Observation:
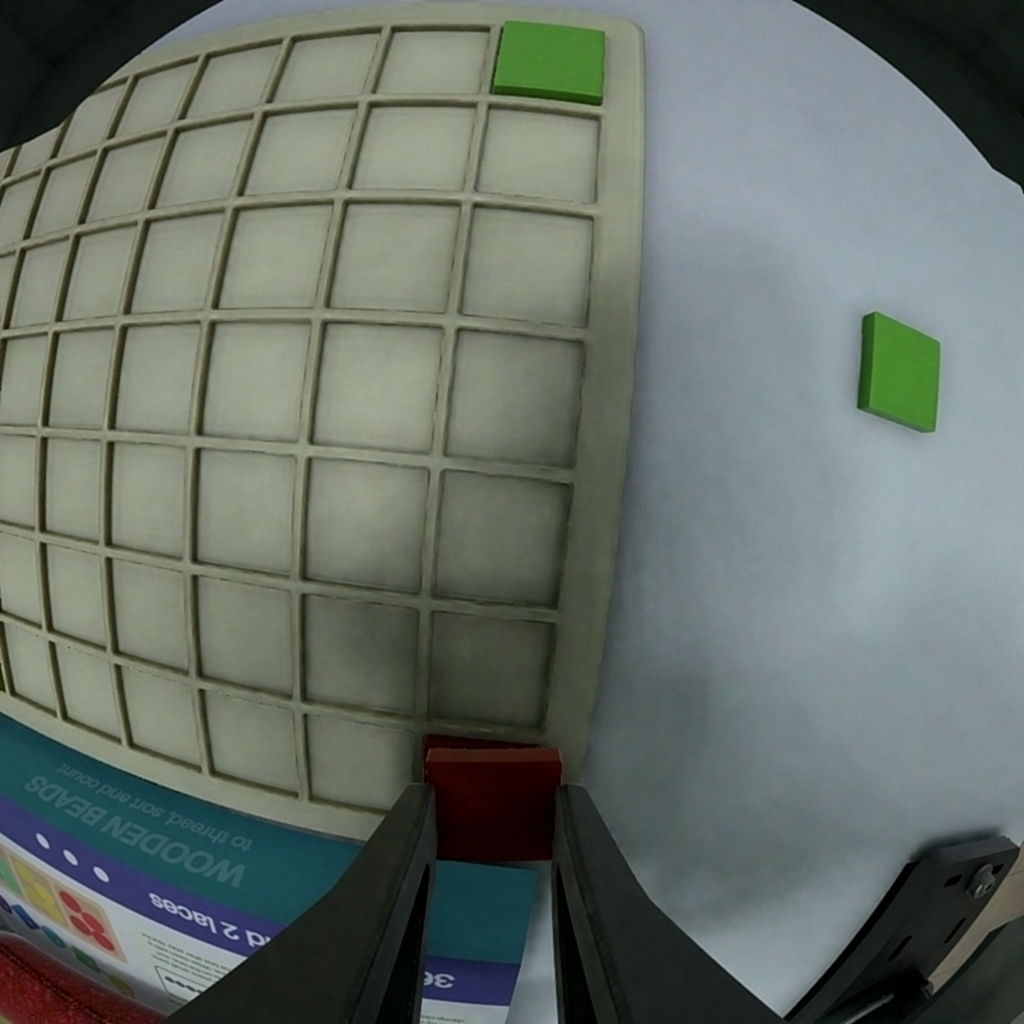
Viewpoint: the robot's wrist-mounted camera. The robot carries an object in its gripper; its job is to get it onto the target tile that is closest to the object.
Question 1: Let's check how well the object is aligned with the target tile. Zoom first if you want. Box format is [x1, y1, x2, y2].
[340, 590, 660, 910]
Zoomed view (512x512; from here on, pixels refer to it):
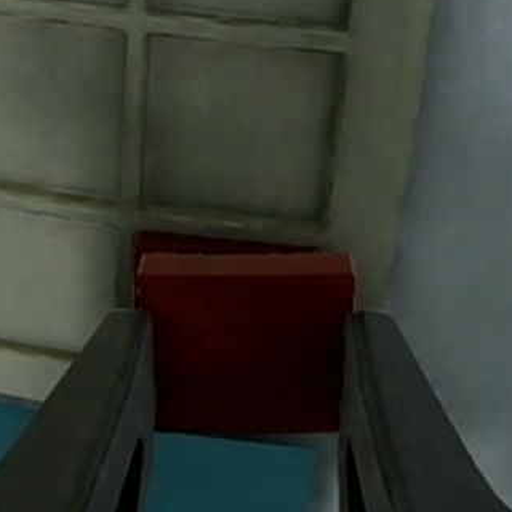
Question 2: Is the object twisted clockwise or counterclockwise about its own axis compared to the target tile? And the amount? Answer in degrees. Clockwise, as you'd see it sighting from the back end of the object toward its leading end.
counterclockwise, 5°
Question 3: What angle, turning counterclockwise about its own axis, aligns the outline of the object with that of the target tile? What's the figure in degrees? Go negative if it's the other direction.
-5
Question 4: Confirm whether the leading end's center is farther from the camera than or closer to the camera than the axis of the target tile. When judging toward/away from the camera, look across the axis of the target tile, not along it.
closer
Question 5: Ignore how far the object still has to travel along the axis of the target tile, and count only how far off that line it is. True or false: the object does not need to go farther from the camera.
False
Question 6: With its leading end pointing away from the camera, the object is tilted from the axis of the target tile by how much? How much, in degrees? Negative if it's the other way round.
2
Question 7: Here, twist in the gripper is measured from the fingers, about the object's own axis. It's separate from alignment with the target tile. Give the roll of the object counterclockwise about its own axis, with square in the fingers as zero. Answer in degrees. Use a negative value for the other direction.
2
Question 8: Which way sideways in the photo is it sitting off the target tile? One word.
right
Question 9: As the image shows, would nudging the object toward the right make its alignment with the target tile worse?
Yes
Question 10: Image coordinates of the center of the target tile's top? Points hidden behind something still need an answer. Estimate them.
(221,325)
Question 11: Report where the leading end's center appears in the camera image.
(248,336)
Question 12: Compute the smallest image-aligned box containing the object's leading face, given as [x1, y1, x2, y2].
[142, 251, 351, 408]
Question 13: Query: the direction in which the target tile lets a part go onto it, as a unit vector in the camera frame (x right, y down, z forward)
[-0.01, -0.09, 1.00]
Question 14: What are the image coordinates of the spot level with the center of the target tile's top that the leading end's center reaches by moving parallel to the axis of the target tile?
(250,287)
